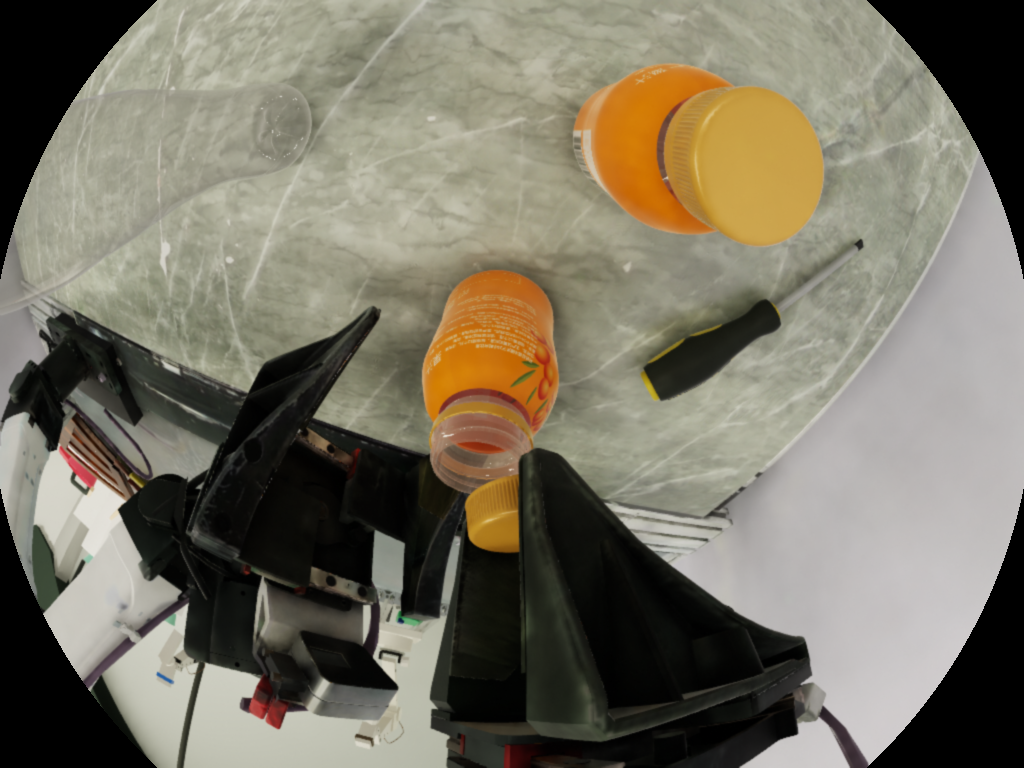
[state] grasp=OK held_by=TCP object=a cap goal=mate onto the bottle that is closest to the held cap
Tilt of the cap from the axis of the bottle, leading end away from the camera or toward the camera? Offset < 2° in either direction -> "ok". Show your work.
Leading end at (521, 501)
10 mm back along its center line: (525, 526)
If it were straight, that would be at (520, 526)
The difference has a component of 1.0 px away from the camera
At about 1.34 px/mm, that's 1.0 / 1.34 = 0.7 mm
Its back end leans asin(0.7 / 10) = 4° that way, so its leading end points toward the camera
Answer: Toward
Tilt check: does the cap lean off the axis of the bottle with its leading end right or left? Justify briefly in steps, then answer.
Leading end at (521, 501)
10 mm back along its center line: (525, 526)
If it were straight, that would be at (520, 526)
The difference has a component of 5.1 px right
At about 2.91 px/mm, that's 5.1 / 2.91 = 1.8 mm
Its back end leans asin(1.8 / 10) = 10° that way, so its leading end points left
Answer: Left
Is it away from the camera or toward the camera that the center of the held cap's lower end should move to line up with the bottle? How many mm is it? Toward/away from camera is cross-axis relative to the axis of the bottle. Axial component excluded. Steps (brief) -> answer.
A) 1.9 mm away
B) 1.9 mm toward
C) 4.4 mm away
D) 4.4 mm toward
Leading end at (521, 501), bottle at (477, 470)
Gap along the axis ≈ 9.3 mm
Pushed straight on, it lands at (522, 480)
Its miss has a component of 6.9 px away from the camera
Scale that way ≈ 1.56 px/mm
Offset = 6.9 / 1.56 = 4.4 mm
Answer: D
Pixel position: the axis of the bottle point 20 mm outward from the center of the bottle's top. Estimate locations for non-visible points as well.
(471, 517)
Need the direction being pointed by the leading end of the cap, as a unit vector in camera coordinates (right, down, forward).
[-0.13, -0.70, 0.70]
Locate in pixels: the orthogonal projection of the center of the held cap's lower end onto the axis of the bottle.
(475, 491)
